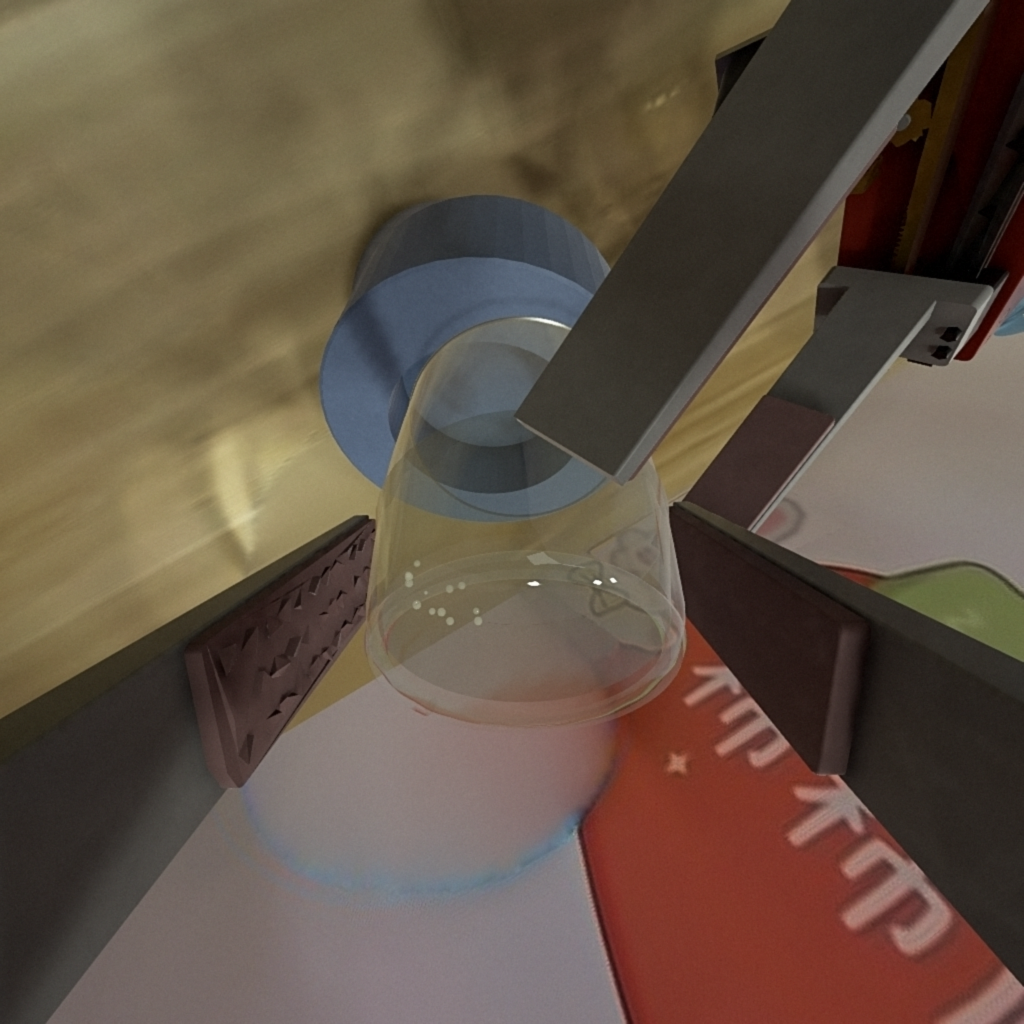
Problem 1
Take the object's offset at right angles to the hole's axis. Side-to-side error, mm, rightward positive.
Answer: 11.8 mm
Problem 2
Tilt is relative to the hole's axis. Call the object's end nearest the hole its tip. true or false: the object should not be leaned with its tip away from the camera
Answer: true
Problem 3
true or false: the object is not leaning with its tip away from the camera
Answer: false
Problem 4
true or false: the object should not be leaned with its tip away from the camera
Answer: true
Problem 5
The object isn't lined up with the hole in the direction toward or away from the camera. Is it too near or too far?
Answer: Too near
